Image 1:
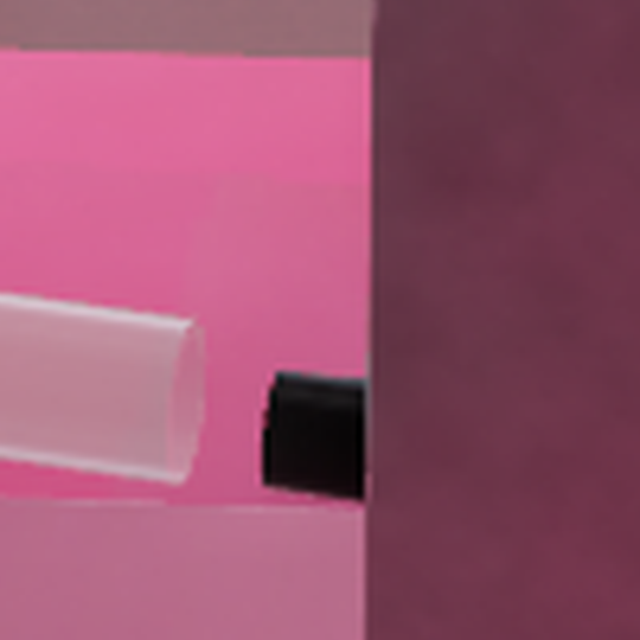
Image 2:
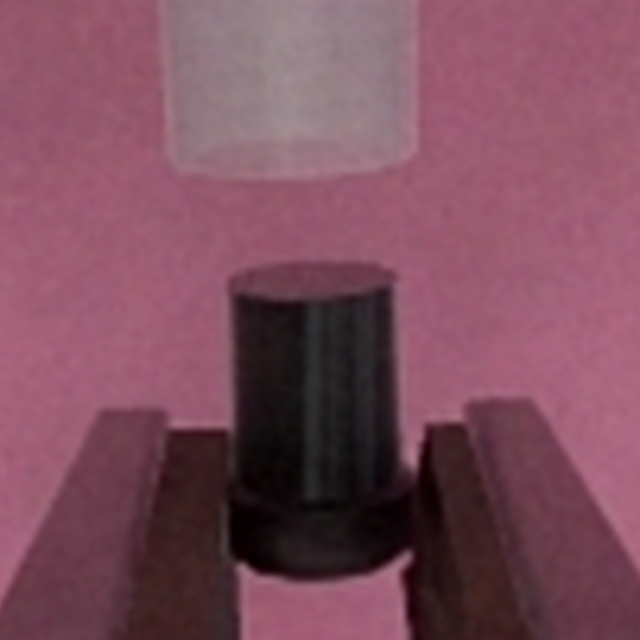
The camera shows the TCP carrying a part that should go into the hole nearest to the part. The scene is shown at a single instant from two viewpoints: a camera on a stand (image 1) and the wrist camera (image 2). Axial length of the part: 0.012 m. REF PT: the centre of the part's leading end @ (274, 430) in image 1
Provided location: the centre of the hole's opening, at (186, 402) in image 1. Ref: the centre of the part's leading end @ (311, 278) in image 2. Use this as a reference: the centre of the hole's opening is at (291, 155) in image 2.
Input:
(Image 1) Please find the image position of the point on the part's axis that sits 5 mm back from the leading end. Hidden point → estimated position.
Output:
(357, 440)
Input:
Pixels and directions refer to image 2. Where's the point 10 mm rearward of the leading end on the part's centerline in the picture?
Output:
(319, 511)
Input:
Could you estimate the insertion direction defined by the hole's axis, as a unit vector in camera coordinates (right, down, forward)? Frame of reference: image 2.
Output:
[-0.04, -0.89, -0.46]
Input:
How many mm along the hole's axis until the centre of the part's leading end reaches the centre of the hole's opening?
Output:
5.0 mm
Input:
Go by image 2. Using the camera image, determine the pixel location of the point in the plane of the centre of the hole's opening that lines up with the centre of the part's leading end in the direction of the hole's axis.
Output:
(308, 148)
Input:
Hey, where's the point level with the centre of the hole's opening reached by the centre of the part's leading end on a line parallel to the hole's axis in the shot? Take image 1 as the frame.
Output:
(190, 418)
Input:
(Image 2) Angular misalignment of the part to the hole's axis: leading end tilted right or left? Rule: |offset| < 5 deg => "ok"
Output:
ok
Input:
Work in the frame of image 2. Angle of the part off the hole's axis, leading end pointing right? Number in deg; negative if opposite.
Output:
-1
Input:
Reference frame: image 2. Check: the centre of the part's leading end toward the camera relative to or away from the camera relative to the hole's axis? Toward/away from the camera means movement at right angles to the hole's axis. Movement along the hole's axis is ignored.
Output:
away
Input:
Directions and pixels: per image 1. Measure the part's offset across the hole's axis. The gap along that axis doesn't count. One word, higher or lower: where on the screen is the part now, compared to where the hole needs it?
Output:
lower
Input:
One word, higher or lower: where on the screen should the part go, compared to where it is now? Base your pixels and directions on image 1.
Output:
higher
